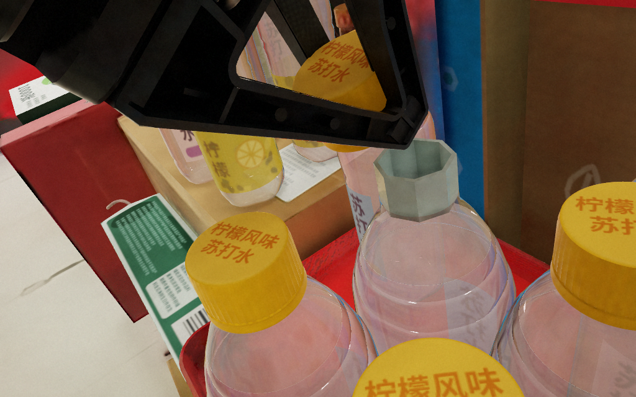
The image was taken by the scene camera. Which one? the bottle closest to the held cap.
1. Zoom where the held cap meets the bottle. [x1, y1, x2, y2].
[250, 10, 510, 270]
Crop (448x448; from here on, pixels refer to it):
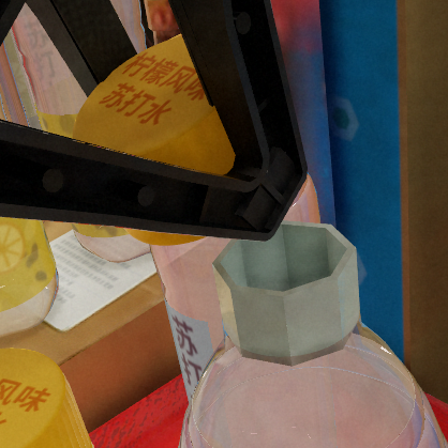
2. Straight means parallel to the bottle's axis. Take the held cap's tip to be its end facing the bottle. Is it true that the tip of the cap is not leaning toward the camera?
Yes
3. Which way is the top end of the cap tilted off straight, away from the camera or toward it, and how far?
Toward the camera, 11 degrees
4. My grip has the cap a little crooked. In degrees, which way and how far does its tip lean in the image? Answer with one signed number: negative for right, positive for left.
-14°
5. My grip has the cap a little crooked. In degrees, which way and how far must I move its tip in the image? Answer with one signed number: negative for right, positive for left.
14°
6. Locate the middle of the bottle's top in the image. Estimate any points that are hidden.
x=282, y=255
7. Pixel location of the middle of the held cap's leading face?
x=199, y=177
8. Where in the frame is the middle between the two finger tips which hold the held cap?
x=203, y=174
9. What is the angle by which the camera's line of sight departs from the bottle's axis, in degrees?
58°
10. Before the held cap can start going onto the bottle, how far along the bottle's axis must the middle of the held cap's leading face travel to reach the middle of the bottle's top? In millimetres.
18.4 mm
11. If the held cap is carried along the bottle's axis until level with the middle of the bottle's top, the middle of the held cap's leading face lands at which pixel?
x=215, y=266
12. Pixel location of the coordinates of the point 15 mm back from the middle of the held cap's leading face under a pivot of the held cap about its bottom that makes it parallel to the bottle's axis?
x=184, y=94
